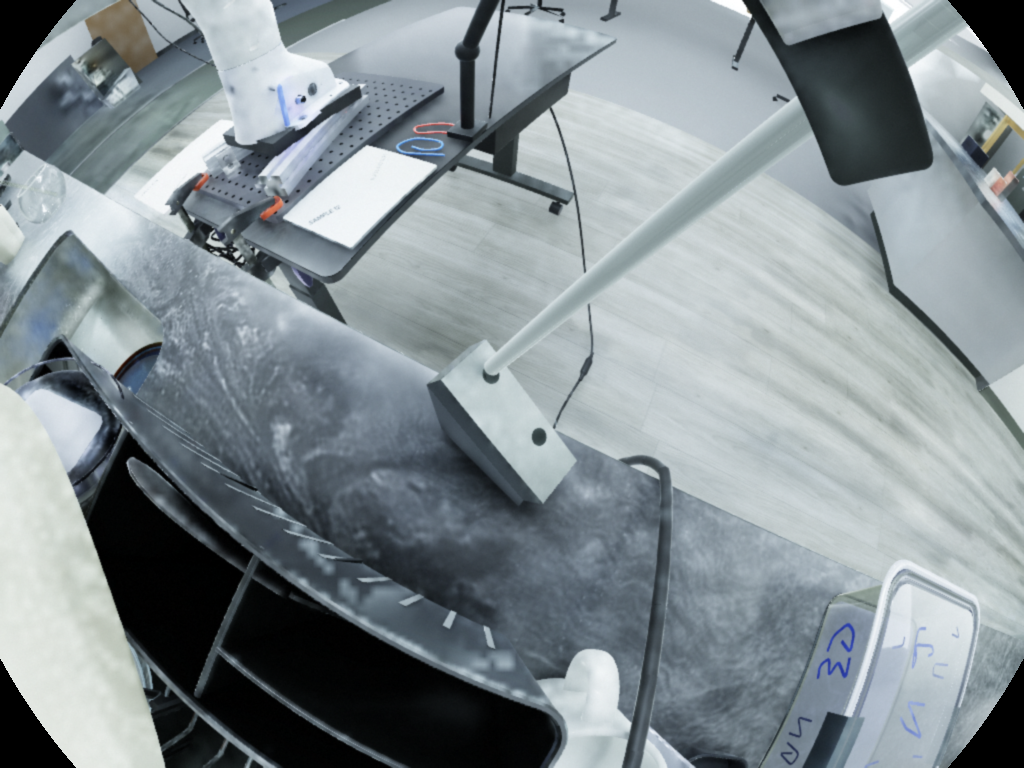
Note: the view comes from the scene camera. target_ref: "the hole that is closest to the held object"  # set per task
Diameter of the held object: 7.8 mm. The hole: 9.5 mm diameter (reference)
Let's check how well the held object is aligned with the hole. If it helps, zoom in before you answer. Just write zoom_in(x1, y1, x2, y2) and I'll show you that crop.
zoom_in(430, 320, 530, 420)
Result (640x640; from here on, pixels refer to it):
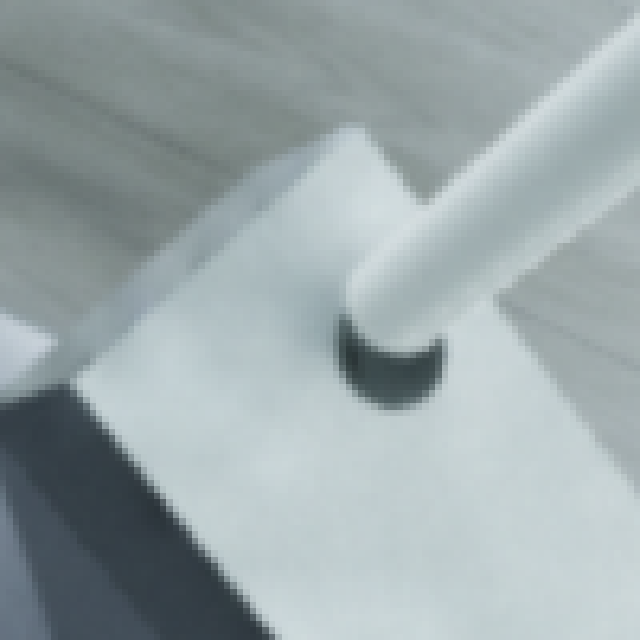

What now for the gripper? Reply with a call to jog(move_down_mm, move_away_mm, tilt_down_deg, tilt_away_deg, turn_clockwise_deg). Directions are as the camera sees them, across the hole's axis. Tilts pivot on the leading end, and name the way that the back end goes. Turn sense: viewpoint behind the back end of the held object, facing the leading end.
jog(3.0, 1.3, 10, 5, 0)

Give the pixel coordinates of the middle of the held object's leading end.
(395, 304)

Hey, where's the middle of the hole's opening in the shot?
(391, 347)

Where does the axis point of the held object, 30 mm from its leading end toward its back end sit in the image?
(561, 165)

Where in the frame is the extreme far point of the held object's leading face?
(440, 289)

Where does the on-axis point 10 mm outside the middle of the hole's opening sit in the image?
(457, 328)

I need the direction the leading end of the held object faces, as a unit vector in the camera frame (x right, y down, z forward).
[-0.40, 0.26, 0.88]

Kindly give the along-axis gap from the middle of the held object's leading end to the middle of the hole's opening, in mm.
5 mm

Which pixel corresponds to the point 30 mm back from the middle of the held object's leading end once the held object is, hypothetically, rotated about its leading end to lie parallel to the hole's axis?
(620, 233)

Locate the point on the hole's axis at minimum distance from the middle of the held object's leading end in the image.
(421, 339)

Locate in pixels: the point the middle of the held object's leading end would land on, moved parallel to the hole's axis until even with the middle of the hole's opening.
(365, 313)
